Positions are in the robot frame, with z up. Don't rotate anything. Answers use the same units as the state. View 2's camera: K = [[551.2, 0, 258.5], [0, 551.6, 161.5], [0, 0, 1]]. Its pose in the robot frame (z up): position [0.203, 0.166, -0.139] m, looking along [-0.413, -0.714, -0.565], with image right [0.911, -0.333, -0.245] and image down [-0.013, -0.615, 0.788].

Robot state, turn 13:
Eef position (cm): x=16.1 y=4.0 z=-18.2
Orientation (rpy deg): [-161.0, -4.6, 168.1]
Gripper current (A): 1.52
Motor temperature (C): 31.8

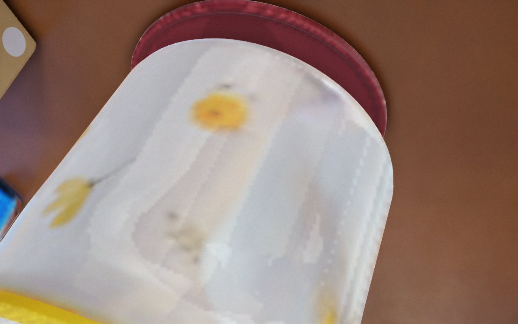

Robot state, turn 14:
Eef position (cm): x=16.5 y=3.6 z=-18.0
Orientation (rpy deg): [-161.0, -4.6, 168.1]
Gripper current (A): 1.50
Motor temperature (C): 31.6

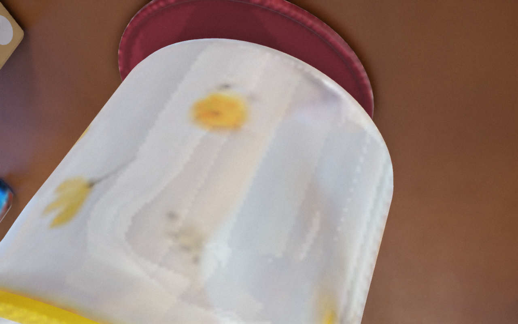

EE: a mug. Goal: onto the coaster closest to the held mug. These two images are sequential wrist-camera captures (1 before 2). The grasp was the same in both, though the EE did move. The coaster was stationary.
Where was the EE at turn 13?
x=16.1 y=4.0 z=-18.2
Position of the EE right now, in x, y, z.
x=16.5 y=3.6 z=-18.0
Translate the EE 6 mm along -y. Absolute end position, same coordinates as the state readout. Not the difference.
x=16.5 y=3.0 z=-18.0
